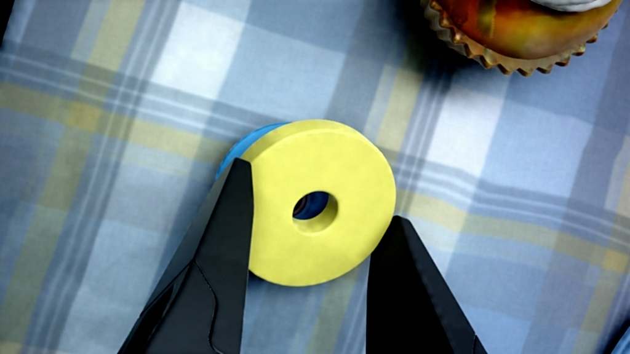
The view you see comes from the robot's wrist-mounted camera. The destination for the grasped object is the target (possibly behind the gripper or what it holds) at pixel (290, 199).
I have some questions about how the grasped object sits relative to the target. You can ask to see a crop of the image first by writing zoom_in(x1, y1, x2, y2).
zoom_in(170, 30, 490, 350)
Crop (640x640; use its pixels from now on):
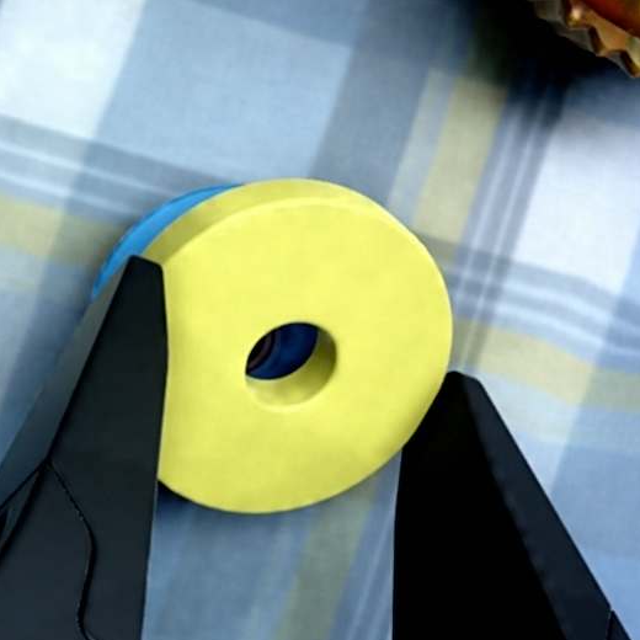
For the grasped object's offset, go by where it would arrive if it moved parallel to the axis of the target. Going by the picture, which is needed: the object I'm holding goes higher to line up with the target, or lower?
lower
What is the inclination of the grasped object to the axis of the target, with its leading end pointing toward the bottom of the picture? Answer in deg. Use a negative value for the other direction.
-23
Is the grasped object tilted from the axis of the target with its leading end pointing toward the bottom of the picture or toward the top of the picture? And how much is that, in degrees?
up, 23°
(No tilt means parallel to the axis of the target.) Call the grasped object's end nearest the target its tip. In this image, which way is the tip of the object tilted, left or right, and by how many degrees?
Left, 9 degrees
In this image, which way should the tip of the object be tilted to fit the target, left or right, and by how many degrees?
Right, 9 degrees
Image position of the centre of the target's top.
(241, 338)
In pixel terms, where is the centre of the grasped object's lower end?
(273, 338)
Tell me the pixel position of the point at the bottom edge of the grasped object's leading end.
(253, 481)
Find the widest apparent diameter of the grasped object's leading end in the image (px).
339 px
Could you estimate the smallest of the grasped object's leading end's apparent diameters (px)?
286 px
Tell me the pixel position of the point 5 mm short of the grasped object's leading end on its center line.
(285, 356)
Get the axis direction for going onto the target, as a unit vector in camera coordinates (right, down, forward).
[-0.17, -0.03, 0.98]
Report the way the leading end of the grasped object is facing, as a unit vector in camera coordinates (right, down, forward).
[-0.31, -0.41, 0.86]
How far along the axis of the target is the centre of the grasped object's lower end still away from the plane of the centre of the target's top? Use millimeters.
Unclear from nearly end-on: probably 3 to 20 mm. A look from the side would settle it.
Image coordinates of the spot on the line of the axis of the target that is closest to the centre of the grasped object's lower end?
(256, 347)
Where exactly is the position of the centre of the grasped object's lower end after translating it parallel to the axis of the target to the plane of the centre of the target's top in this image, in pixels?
(257, 330)
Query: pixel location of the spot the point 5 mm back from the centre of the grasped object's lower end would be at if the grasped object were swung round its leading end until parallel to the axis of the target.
(279, 341)
